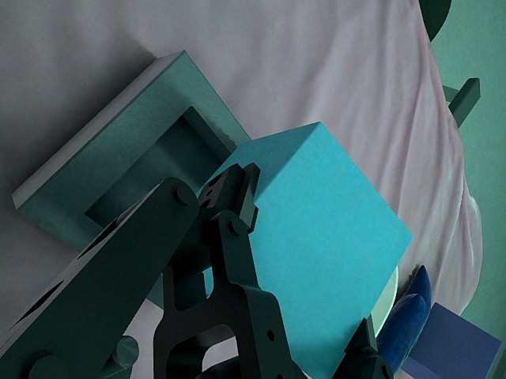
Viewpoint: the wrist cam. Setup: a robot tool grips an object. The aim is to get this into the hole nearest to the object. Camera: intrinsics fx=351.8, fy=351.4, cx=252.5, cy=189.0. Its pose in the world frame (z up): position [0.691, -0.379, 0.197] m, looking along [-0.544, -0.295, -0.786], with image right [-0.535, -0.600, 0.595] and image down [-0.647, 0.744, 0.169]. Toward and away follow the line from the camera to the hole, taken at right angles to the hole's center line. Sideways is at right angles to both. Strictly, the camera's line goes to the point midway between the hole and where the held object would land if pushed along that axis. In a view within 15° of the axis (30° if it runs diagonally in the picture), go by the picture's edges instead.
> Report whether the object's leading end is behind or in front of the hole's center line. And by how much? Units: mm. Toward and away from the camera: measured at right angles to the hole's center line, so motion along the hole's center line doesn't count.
30.6 mm behind
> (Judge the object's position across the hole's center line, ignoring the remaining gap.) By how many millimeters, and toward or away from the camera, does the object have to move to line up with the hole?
30.6 mm toward the camera.
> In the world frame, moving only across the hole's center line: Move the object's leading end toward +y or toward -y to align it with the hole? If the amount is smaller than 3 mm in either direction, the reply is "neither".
+y
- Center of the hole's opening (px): (188, 203)
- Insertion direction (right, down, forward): [-0.59, -0.17, 0.79]
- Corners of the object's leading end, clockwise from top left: (240, 141), (318, 224), (246, 326), (148, 245)
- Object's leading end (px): (243, 234)
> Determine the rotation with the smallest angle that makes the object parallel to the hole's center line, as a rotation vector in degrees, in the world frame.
[0, -14, 0]
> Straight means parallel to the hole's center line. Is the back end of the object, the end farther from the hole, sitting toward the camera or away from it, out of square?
Toward the camera
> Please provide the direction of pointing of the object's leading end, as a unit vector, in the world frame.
[-0.24, 0.01, -0.97]
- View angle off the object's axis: 26°
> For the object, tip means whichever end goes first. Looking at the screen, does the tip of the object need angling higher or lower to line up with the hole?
Higher
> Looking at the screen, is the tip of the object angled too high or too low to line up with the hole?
Too low
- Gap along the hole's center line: 14.2 mm
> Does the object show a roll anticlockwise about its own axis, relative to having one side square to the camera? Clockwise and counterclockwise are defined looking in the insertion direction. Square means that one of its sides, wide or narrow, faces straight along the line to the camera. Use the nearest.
No
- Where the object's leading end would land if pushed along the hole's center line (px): (229, 227)
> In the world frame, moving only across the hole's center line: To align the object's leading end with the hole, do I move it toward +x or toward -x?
+x
